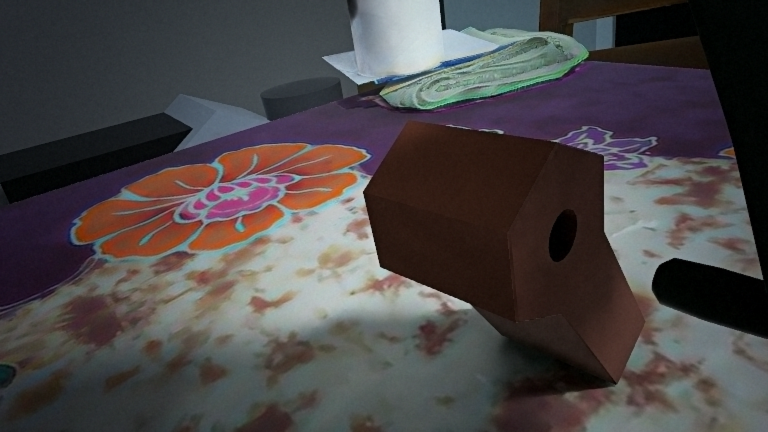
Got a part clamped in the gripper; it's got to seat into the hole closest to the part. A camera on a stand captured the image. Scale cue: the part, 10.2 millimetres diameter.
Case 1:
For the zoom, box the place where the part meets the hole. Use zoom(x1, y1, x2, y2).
zoom(418, 50, 768, 400)
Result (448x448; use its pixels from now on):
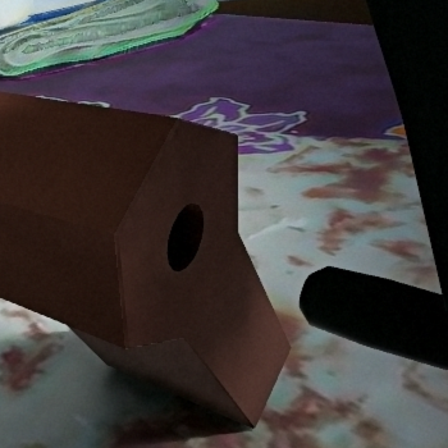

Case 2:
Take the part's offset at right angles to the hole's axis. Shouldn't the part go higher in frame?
Yes

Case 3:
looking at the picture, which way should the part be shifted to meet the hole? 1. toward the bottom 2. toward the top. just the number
2

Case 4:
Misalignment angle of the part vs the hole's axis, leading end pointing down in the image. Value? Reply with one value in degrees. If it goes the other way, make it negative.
0

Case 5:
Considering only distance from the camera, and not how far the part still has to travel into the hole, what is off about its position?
It is too close to the camera

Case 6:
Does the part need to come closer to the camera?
No.
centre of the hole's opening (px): [185, 237]
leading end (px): [306, 291]
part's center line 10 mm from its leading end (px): [378, 312]
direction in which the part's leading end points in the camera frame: [-0.71, -0.23, 0.66]
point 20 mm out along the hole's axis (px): [295, 266]
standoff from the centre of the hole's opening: 25.2 mm
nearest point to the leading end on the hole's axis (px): [328, 275]
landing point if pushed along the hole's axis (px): [161, 249]
